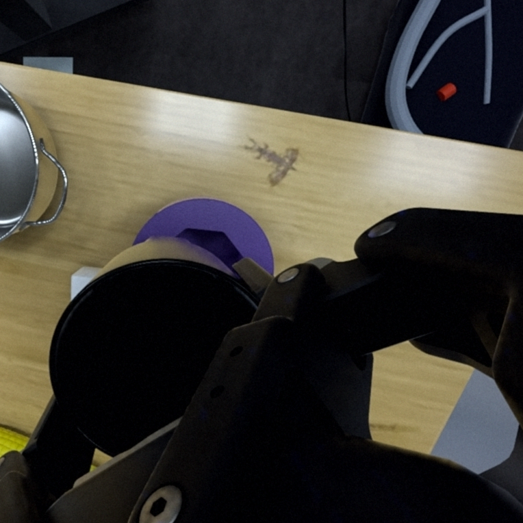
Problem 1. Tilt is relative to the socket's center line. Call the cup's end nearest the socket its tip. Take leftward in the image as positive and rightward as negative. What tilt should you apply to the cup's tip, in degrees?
-4°
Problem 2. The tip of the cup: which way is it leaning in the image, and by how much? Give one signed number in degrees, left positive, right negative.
4°
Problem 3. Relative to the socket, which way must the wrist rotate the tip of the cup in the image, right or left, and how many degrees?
Right, 4 degrees
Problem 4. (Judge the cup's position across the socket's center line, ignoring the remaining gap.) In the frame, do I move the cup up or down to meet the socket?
down
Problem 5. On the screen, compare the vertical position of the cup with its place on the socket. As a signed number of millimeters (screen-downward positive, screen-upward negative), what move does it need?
+2.9 mm
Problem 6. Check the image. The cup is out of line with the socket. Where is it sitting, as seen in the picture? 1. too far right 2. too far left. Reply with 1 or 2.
2
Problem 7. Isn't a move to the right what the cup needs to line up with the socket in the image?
Yes
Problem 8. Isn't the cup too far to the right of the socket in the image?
No
